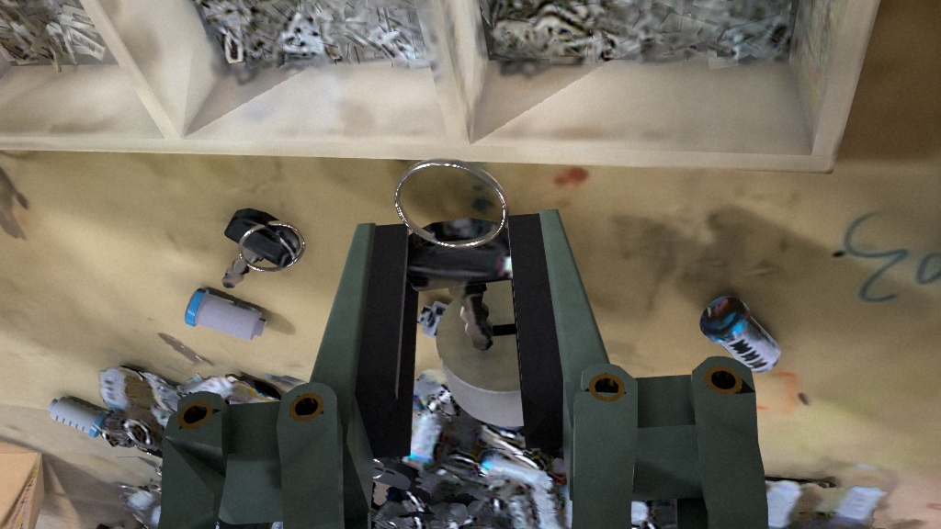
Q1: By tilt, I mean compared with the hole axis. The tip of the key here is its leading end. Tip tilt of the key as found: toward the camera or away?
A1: As found, the tip is tilted 6° away from the camera.
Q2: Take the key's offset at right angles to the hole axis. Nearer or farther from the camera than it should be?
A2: nearer
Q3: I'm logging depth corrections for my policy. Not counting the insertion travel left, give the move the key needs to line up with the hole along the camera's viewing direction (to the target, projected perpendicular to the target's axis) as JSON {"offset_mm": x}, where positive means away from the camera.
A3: {"offset_mm": 5}
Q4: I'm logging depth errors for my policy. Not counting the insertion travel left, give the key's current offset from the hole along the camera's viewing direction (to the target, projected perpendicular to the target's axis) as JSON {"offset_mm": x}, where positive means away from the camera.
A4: {"offset_mm": -5}
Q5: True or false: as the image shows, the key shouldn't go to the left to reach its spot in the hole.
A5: True
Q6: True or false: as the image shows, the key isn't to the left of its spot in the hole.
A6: False
